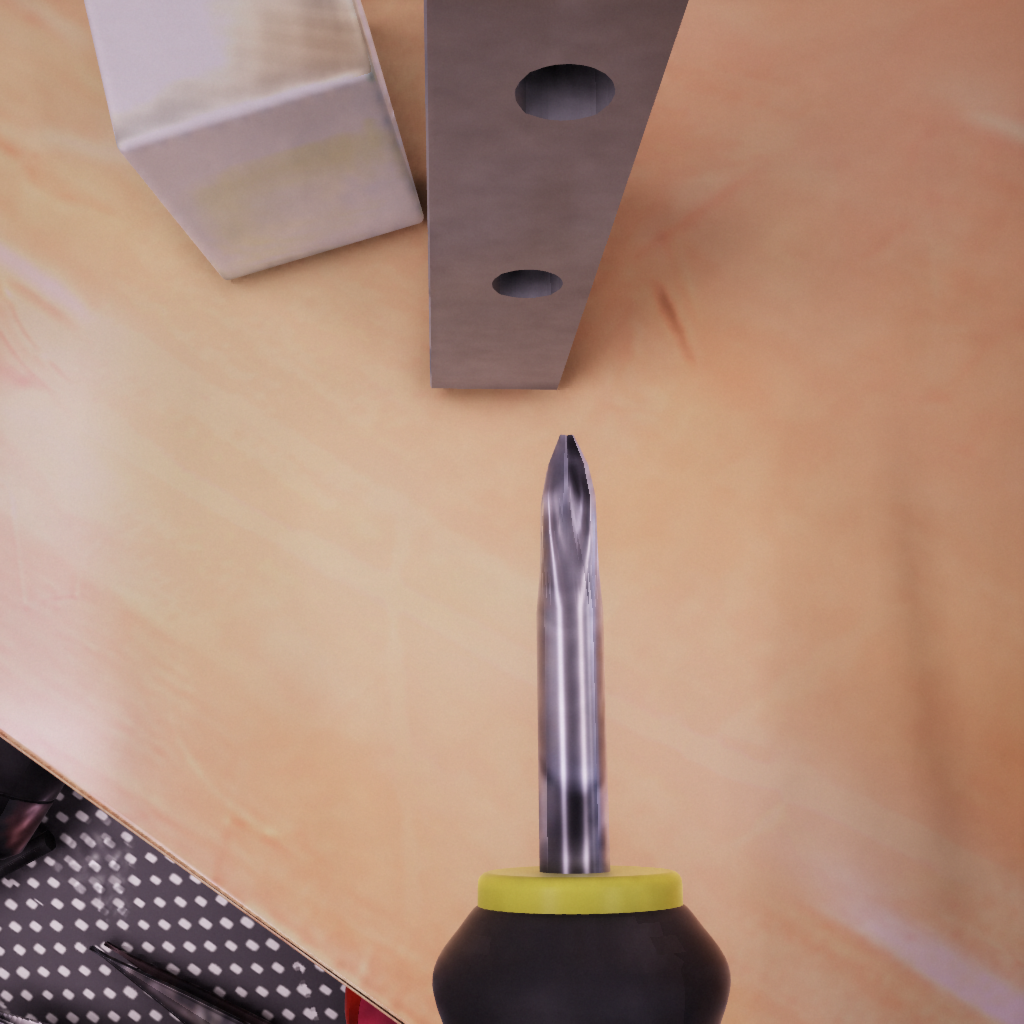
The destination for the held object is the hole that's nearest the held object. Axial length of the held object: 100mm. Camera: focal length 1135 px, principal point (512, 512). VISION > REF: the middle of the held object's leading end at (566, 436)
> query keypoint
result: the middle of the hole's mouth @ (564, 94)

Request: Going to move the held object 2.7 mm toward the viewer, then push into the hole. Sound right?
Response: No. That move goes the wrong way. Swing the held object's tail end 2° away from the viewer, pivoting on its leading end. Shift the held object 2.7 mm away from the viewer. Then push it straight in.
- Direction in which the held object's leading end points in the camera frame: [-0.01, -0.97, 0.24]
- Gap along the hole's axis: 35.6 mm
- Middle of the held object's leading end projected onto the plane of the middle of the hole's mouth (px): (559, 78)
